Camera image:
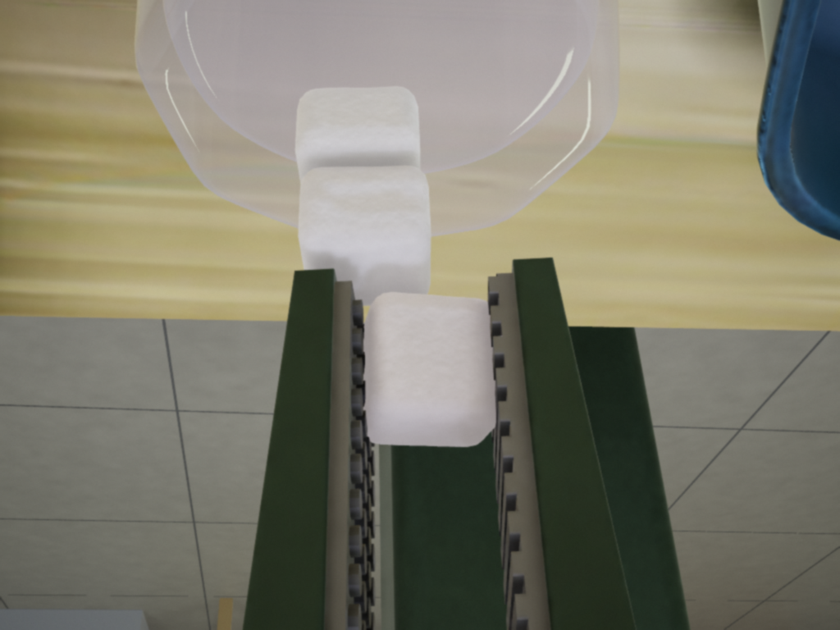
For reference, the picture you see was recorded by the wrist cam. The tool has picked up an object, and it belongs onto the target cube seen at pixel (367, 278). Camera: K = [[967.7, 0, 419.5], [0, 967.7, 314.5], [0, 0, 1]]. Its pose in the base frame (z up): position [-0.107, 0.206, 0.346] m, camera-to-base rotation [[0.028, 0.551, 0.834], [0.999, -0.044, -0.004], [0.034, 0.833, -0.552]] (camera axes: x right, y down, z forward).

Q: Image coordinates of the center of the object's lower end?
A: (427, 311)
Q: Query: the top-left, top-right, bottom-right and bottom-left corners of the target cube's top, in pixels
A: (301, 242), (427, 239), (425, 310), (312, 313)
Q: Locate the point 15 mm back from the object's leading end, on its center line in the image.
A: (432, 423)
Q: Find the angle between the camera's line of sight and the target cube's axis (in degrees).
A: 54°
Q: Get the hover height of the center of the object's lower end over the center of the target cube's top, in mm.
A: 3 mm
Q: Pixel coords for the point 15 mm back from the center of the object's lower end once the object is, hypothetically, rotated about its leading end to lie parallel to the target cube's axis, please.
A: (432, 418)
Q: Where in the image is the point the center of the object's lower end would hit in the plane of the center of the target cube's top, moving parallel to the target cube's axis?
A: (426, 289)
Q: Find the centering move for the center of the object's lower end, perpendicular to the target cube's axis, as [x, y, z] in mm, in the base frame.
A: [-3.0, -7.4, 0.0]
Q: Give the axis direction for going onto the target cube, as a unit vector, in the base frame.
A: [0.00, 0.00, -1.00]
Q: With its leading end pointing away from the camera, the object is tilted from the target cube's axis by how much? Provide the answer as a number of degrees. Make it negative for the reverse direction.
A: -6
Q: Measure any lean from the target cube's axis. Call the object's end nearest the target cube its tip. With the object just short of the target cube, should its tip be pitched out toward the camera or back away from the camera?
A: Back away from the camera
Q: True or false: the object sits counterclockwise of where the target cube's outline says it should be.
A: False.
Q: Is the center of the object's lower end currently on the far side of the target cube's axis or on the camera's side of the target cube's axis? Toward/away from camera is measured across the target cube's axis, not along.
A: Far side
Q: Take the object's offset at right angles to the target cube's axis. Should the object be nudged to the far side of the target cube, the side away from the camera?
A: No
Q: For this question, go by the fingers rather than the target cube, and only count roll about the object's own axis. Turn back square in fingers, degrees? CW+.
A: -14°
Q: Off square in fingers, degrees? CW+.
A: +14°
